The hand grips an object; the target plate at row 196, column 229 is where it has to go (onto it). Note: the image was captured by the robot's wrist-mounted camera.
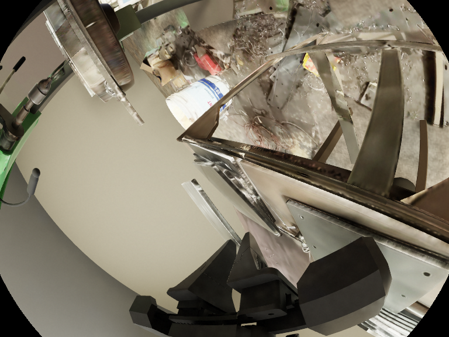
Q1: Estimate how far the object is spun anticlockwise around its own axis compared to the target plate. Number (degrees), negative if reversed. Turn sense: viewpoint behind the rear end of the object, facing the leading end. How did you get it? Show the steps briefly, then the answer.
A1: Across its leading end, its midline runs from (187, 181) to (246, 256)
Matched to the target plate, that would run from (188, 181) to (243, 254)
So it's rolled about 8° anticlockwise
Final answer: 8

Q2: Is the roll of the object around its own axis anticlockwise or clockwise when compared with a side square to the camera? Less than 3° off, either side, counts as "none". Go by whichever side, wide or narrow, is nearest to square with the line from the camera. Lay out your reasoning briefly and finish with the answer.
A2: Across its leading end, its midline runs from (187, 181) to (246, 256)
Square to the camera, that would run from (187, 183) to (252, 260)
So it's rolled about 19° clockwise
Final answer: Clockwise

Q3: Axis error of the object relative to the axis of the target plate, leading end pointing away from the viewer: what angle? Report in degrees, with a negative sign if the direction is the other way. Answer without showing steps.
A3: 8

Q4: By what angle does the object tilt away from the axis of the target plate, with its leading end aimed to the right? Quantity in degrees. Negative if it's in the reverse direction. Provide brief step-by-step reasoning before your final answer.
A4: Leading end at (218, 223)
10 mm back along its center line: (212, 228)
If it were straight, that would be at (212, 228)
The difference has a component of 1.0 px to the left
At about 0.83 px/mm, that's 1.0 / 0.83 = 1.2 mm
Its rear end leans asin(1.2 / 10) = 7° that way, so its leading end points to the right
Final answer: 7

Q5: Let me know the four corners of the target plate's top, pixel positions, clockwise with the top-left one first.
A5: (191, 162), (211, 164), (279, 237), (238, 211)

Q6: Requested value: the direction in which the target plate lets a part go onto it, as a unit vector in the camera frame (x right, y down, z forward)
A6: [0.69, -0.69, 0.21]

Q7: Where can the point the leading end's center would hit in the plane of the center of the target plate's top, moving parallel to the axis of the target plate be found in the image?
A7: (239, 201)

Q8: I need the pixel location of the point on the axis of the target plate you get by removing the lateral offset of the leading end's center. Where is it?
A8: (211, 214)
